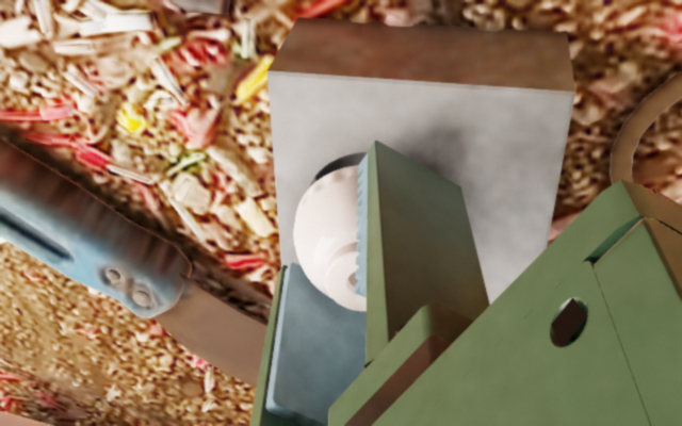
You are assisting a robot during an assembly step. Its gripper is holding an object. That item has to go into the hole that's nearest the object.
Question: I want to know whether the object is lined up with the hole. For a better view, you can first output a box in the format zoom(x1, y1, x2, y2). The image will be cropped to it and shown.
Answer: zoom(220, 100, 530, 410)
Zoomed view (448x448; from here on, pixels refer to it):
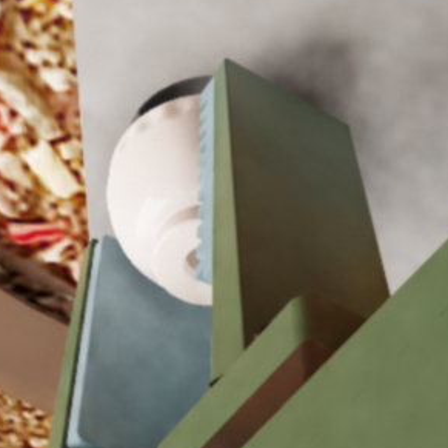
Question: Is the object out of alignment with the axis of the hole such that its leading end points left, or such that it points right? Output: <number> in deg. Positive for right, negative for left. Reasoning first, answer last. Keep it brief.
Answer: Leading end at x=210, y=179
10 mm back along its center line: x=209, y=214
If it were straight, that would be at x=201, y=214
The difference has a component of 7.7 px right
At about 6.06 px/mm, that's 7.7 / 6.06 = 1.3 mm
Its back end leans asin(1.3 / 10) = 7° that way, so its leading end points left
=> -7
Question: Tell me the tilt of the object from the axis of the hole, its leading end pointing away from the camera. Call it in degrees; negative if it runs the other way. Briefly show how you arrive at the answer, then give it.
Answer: Leading end at x=210, y=179
10 mm back along its center line: x=209, y=214
If it were straight, that would be at x=201, y=214
The difference has a component of 1.9 px toward the camera
At about 4.68 px/mm, that's 1.9 / 4.68 = 0.4 mm
Its back end leans asin(0.4 / 10) = 2° that way, so its leading end points away from the camera
=> 2
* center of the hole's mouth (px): x=226, y=165
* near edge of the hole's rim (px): x=248, y=78
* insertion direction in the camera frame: [0.17, -0.58, 0.80]
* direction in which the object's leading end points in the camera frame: [0.04, -0.57, 0.82]
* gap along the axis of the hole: 4.5 mm
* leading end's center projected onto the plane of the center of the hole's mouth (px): x=214, y=163
